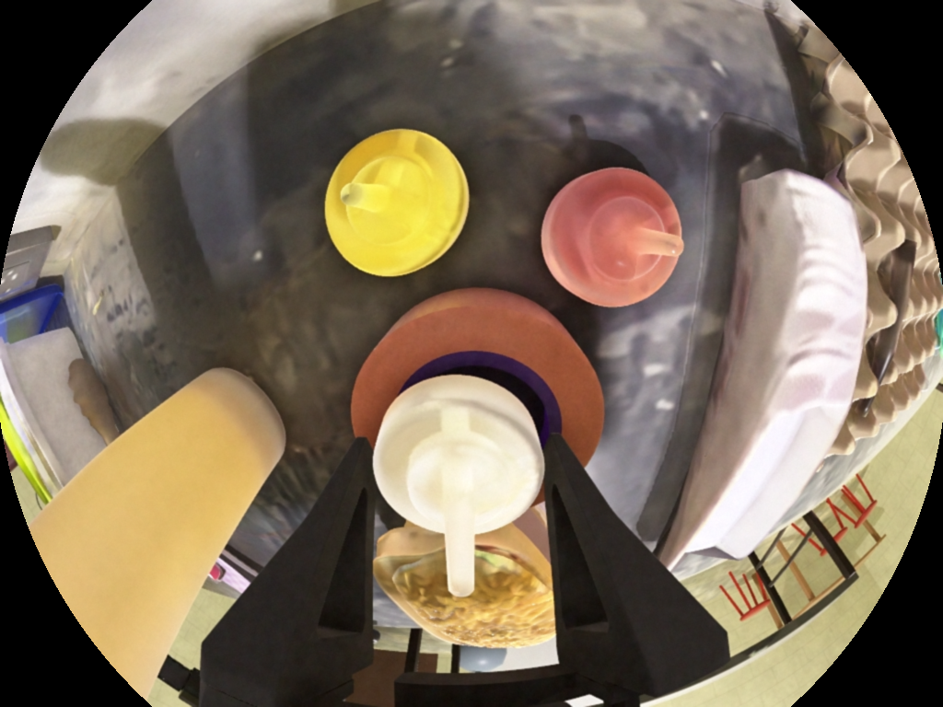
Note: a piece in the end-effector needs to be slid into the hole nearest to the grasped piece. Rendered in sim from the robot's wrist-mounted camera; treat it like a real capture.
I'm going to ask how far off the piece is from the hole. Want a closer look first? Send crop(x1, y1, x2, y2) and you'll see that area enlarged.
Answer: crop(270, 220, 710, 660)
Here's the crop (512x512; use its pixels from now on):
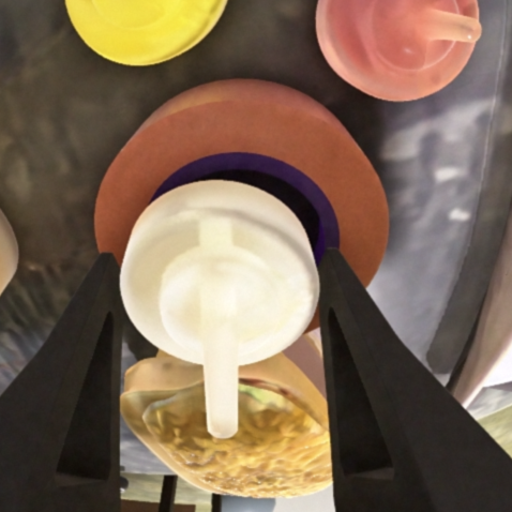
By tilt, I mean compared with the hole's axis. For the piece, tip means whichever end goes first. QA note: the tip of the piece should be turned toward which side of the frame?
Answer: Right
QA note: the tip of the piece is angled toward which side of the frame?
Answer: Left
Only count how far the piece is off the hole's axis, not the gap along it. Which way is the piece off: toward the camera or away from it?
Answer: Toward the camera, 3.6 mm.
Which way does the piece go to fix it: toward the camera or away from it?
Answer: Away from the camera, 3.6 mm.
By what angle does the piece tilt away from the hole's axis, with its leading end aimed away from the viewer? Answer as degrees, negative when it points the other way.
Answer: 1
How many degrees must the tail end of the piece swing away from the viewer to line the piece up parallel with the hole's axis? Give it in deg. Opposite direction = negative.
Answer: 1
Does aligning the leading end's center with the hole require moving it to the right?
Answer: yes
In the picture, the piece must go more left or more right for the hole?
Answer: More right
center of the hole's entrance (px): (240, 250)
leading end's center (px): (219, 265)
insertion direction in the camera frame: [0.03, -0.38, 0.92]
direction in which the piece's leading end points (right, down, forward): [-0.04, -0.36, 0.93]
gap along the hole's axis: 12.8 mm
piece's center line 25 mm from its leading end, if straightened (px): (212, 328)
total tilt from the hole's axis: 4 deg
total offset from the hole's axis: 7.2 mm
